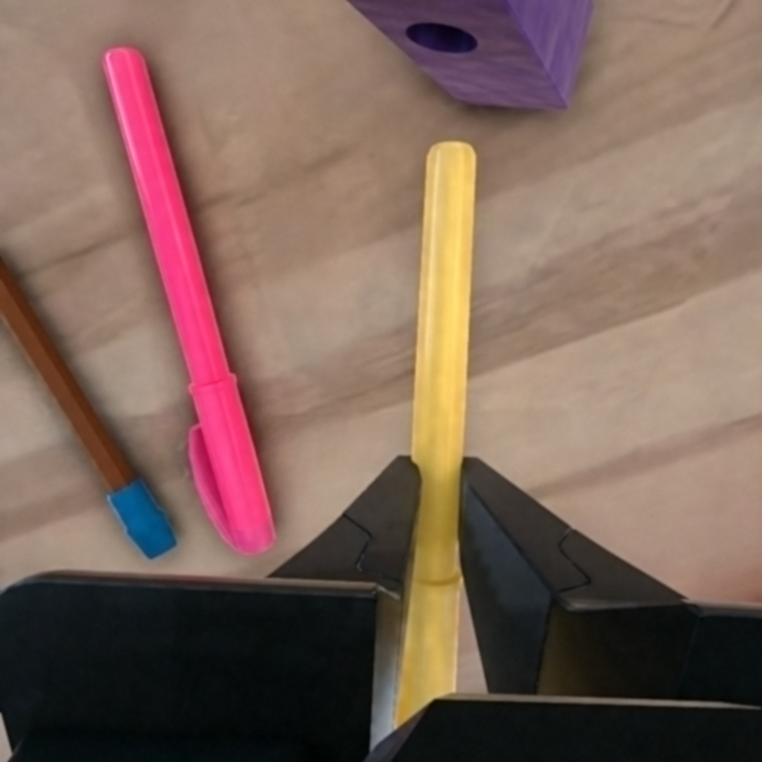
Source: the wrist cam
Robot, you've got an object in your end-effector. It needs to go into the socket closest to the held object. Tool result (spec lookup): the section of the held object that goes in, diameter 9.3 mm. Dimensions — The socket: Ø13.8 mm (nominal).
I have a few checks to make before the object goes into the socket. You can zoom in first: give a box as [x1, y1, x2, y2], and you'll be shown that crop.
[320, 0, 670, 350]
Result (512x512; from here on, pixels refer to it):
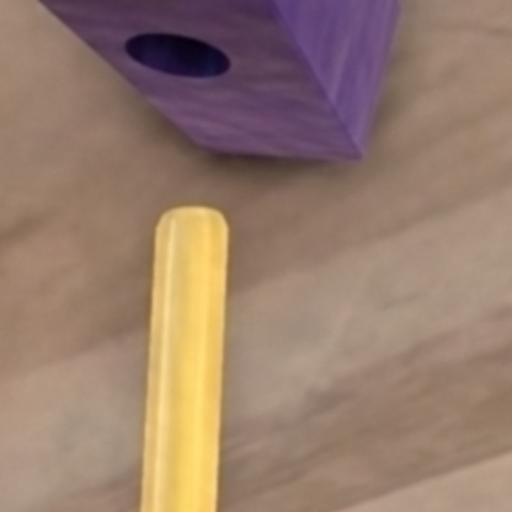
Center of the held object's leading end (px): (192, 217)
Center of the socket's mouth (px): (177, 56)
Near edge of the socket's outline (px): (179, 34)
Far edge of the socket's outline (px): (175, 75)
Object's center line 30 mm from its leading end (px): (181, 452)
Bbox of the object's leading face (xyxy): [157, 204, 228, 229]
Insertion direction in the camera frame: [0.18, -0.95, -0.25]
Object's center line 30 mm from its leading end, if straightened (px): (145, 447)
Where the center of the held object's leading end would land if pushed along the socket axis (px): (226, 52)

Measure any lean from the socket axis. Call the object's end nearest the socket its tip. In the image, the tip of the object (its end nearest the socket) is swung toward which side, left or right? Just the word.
left

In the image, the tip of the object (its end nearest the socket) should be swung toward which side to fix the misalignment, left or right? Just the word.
right

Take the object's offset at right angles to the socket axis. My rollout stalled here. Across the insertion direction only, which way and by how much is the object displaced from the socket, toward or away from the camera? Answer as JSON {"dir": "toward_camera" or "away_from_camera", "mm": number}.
{"dir": "toward_camera", "mm": 4}

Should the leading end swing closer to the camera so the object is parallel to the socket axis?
Yes

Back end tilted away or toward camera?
toward

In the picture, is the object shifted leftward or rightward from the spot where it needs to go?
It's shifted rightward.

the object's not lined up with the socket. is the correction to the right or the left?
to the left
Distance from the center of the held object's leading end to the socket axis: 7 mm
